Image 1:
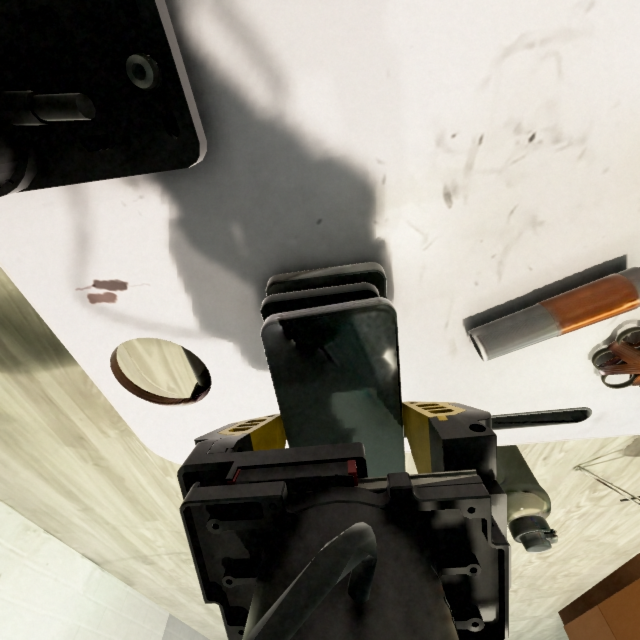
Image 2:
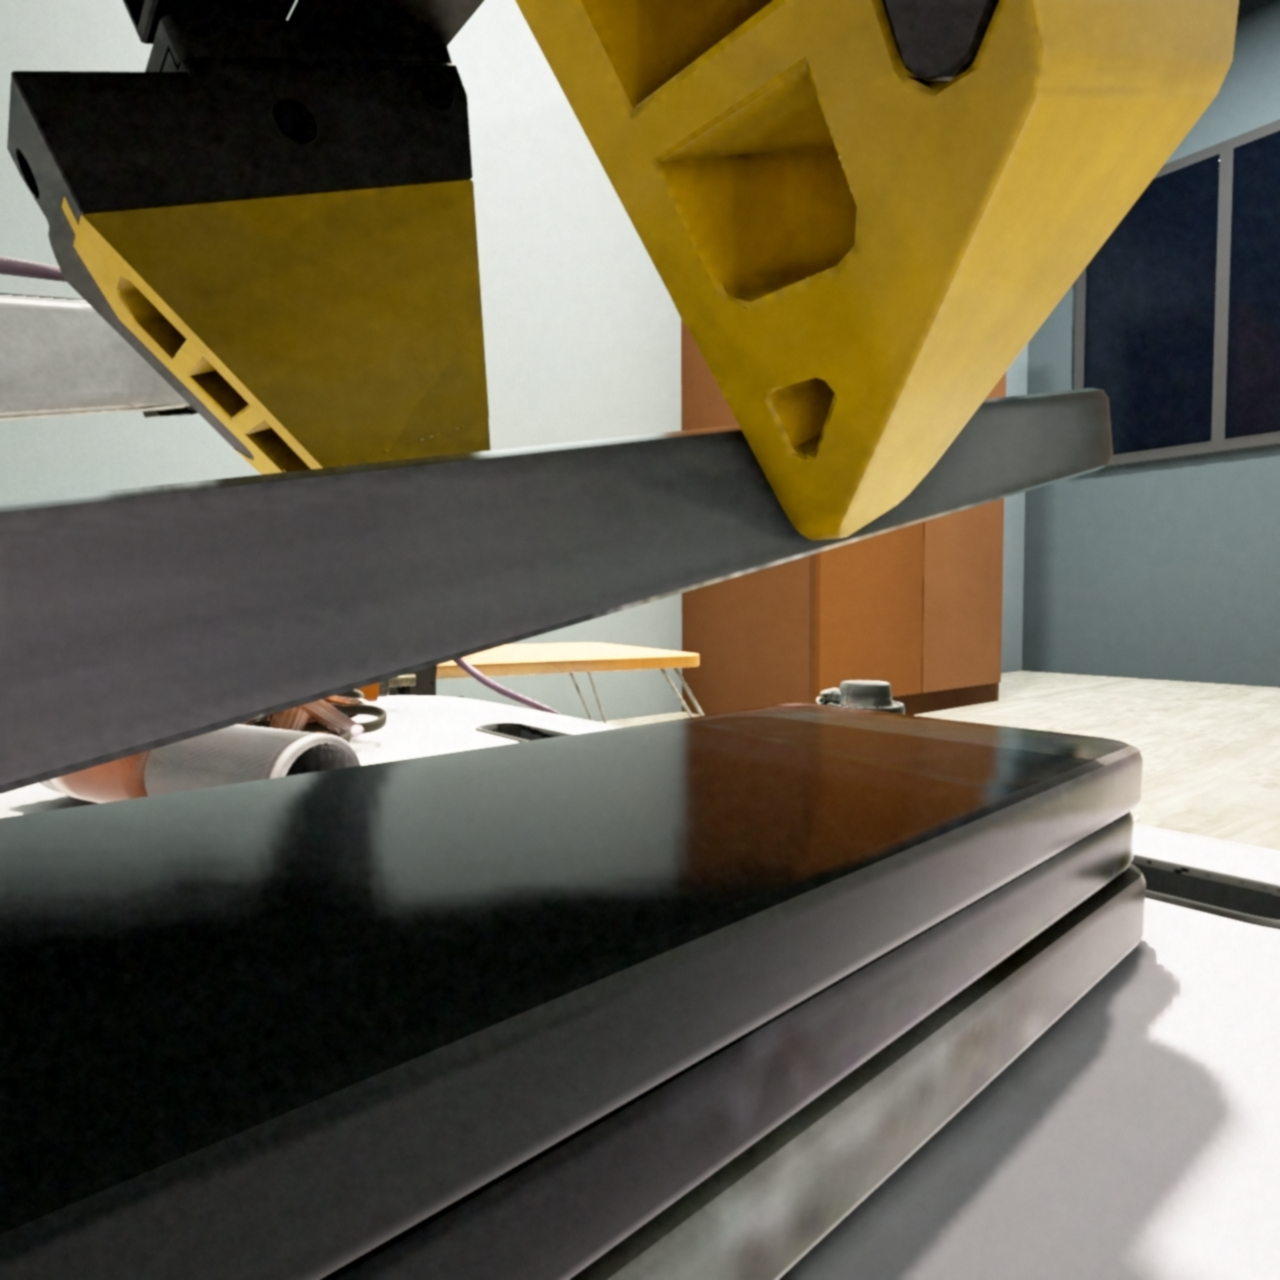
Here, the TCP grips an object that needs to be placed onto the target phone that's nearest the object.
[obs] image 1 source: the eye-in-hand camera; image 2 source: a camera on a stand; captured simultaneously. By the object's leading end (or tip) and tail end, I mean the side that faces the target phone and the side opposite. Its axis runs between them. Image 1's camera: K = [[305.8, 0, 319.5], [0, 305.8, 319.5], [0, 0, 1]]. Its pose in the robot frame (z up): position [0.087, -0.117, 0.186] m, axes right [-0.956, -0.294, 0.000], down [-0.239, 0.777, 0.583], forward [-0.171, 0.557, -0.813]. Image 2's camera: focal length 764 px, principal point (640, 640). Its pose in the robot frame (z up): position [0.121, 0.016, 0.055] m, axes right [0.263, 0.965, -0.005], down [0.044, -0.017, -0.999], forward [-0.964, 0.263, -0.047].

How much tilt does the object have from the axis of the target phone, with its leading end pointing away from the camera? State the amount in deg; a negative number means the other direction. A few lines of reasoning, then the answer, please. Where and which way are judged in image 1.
If it were straight, the object would be seen about 53° from end-on
It's seen about 40° from end-on
Its tail end leans 53 - 40 = 13° toward the camera, so its leading end points away from the camera
So: 13

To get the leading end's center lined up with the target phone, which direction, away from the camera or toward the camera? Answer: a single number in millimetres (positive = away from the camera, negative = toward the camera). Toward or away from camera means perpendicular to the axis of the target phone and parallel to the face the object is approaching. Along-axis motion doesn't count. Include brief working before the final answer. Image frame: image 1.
Image 1: leading end at (342, 413), target phone at (335, 387)
Image 2: leading end at (601, 570), target phone at (650, 779)
Let g be the gap along the axis, d the offset away from image 1's camera, and s the offset to the right in image 1
s ≈ 3.5 mm
In image 1 it looks 16.6 mm out along the axis: 0.74 g + 0.67 d - 0.01 s = 16.6
In image 2 it looks -6.2 mm across the axis (right is positive): 0.79 d - 0.61 s = -6.2
Solving: g = 27.1 mm, d = -5.1 mm
So: 5.1

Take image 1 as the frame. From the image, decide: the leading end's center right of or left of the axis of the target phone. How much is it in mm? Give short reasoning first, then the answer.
Leading end at (342, 413), target phone at (335, 387)
Gap along the axis ≈ 27.0 mm
Pushed straight on, it lands at (339, 382)
Its miss has a component of 4.8 px right
Scale that way ≈ 1.38 px/mm
Offset = 4.8 / 1.38 = 3.5 mm
So: Right, 3.5 mm

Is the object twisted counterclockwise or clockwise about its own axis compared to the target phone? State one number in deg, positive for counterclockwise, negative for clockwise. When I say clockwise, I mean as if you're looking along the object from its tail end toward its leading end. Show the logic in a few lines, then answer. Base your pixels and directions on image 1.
Across its leading end, its midline runs from (286, 419) to (398, 406)
Matched to the target phone, that would run from (286, 420) to (398, 405)
So it's rolled about 1° clockwise
So: -1
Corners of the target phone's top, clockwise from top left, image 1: (256, 305), (379, 287), (389, 443), (306, 451)
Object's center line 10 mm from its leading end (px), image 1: (342, 423)
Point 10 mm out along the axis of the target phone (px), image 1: (335, 397)
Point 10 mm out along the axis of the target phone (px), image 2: (650, 702)
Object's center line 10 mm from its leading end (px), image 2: (586, 492)
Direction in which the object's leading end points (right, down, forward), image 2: [0.18, 0.97, 0.17]
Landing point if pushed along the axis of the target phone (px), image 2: (602, 780)
